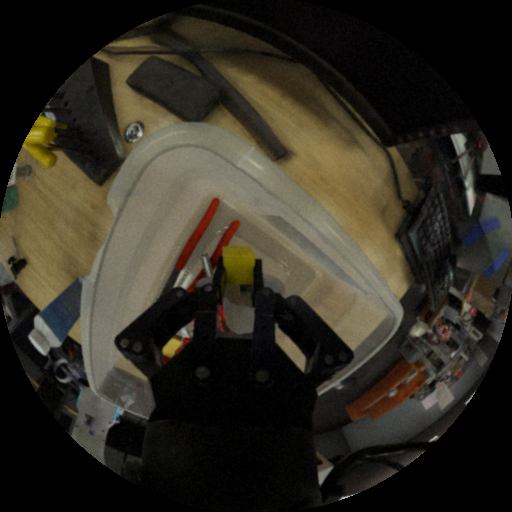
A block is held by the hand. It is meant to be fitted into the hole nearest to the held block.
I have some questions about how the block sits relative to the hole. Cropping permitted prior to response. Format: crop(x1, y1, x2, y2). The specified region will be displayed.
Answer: crop(180, 210, 300, 330)
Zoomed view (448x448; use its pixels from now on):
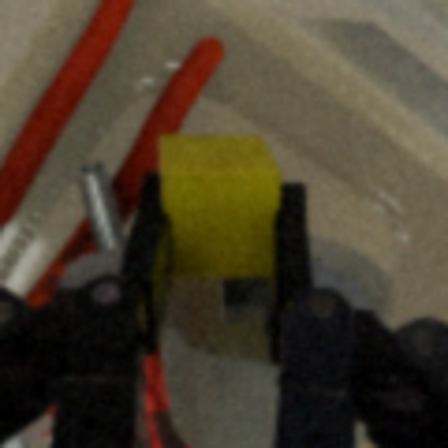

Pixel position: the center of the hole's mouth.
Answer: (273, 287)

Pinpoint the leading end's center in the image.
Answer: (212, 251)

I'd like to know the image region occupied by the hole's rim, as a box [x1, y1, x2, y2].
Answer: [220, 257, 334, 320]

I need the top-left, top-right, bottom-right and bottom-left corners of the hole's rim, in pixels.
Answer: (220, 261), (319, 257), (334, 315), (220, 320)

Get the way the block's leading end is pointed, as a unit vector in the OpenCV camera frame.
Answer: [-0.09, 0.93, 0.37]

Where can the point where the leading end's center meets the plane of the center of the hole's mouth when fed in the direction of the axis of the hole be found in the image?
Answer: (214, 288)

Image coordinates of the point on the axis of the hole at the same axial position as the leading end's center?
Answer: (273, 250)

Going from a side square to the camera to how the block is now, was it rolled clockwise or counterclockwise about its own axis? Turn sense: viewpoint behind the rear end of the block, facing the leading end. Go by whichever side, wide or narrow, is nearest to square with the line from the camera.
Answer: counterclockwise

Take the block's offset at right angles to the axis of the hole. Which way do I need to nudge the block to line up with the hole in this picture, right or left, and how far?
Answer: Right, 14.6 mm

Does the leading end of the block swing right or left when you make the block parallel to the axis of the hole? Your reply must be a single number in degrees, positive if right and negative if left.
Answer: 5

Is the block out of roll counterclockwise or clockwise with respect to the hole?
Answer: counterclockwise

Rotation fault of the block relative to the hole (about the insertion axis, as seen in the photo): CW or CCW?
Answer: CCW

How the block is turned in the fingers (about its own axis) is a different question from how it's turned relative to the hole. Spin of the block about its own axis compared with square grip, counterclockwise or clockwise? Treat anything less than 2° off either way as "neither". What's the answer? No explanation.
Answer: counterclockwise

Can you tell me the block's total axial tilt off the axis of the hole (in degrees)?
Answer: 5°
